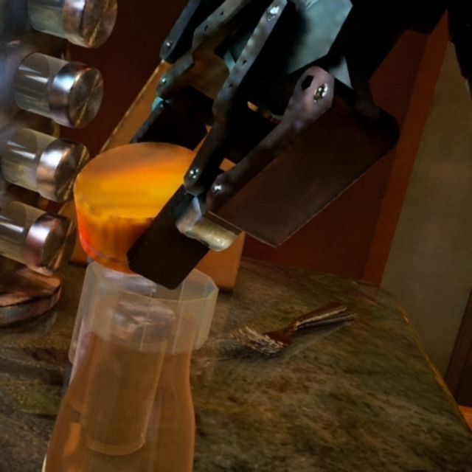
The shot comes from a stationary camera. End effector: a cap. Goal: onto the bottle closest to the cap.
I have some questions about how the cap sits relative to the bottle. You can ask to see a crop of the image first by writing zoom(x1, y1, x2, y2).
zoom(0, 80, 260, 340)
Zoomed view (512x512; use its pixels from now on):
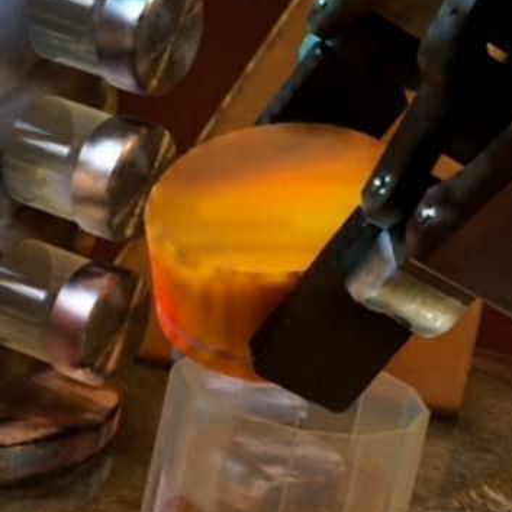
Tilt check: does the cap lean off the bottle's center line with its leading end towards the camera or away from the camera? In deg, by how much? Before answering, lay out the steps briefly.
If it were straight, the cap would be seen about 73° from end-on
It's seen about 54° from end-on
Its top leans 73 - 54 = 19° towards the camera, so its leading end points away from the camera
So: 19° away
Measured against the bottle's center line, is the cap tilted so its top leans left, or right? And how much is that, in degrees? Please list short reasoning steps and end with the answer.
Leading end at (295, 298)
20 mm back along its center line: (285, 211)
If it were straight, that would be at (315, 199)
The difference has a component of 26.1 px left
At about 5.37 px/mm, that's 26.1 / 5.37 = 4.9 mm
Its top leans asin(4.9 / 20) = 14° that way, so its leading end points right
So: 14° left
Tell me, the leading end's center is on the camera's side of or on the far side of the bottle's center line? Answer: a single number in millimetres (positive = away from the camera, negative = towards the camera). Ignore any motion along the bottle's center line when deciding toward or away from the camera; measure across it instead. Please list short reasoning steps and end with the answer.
Leading end at (295, 298), bottle at (305, 386)
Gap along the axis ≈ 13.3 mm
Pushed straight on, it lands at (281, 363)
Its miss has a component of 18.6 px away from the camera
Scale that way ≈ 1.73 px/mm
Offset = 18.6 / 1.73 = 10.8 mm
So: 10.8
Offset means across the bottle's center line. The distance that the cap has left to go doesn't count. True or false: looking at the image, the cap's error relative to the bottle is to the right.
False
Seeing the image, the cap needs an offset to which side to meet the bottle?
The right
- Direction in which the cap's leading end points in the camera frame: [0.03, 0.81, 0.59]
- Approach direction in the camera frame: [-0.22, 0.94, 0.28]
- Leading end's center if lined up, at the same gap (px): (319, 320)
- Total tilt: 24°
